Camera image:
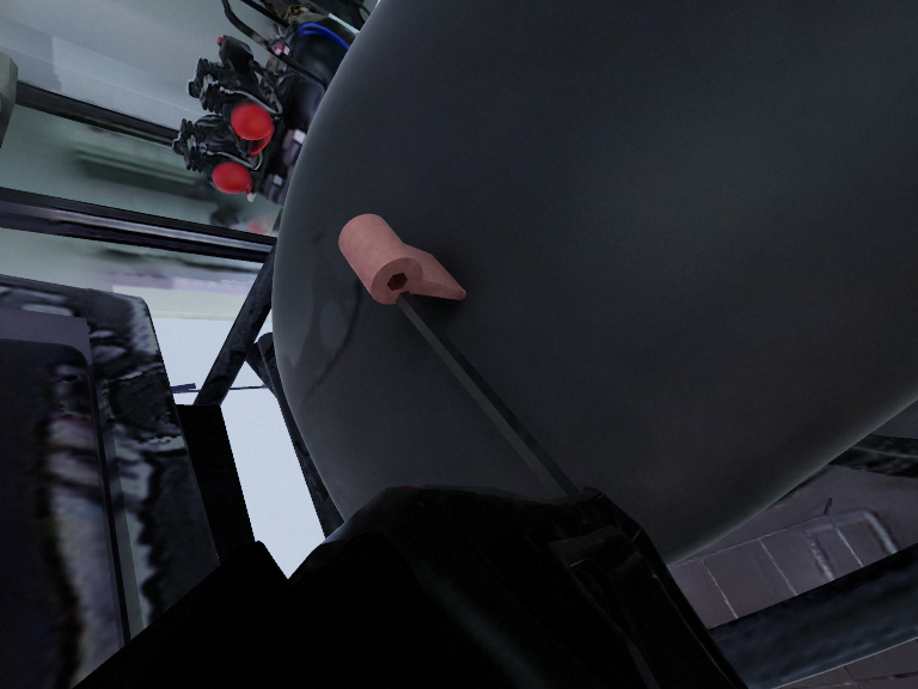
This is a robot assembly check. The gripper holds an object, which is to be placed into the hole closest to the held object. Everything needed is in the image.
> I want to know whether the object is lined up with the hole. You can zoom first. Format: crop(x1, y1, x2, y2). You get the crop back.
crop(330, 240, 460, 370)
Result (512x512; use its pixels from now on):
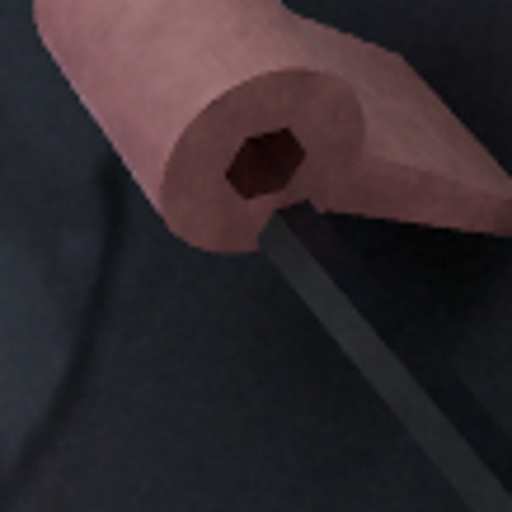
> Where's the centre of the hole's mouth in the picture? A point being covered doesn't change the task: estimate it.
(266, 164)
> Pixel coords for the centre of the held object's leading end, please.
(289, 230)
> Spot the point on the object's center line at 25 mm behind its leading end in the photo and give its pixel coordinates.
(479, 461)
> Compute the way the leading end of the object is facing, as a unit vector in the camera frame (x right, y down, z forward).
[-0.56, -0.65, 0.51]
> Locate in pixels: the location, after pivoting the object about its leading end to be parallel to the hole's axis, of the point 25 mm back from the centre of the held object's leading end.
(465, 468)
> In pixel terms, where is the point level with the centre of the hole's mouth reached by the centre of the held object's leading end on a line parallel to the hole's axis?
(263, 194)
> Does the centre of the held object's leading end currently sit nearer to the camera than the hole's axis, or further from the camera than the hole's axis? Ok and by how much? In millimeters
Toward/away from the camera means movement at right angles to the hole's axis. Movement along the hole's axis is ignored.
further, 2.4 mm
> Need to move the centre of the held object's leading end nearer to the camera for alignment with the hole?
yes
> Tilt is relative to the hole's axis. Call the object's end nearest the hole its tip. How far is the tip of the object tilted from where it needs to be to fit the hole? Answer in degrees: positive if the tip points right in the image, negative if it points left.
-2°
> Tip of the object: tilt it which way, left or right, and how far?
2° to the right
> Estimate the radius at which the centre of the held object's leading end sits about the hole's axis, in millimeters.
2.8 mm
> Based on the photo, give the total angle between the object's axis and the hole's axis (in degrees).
2 degrees
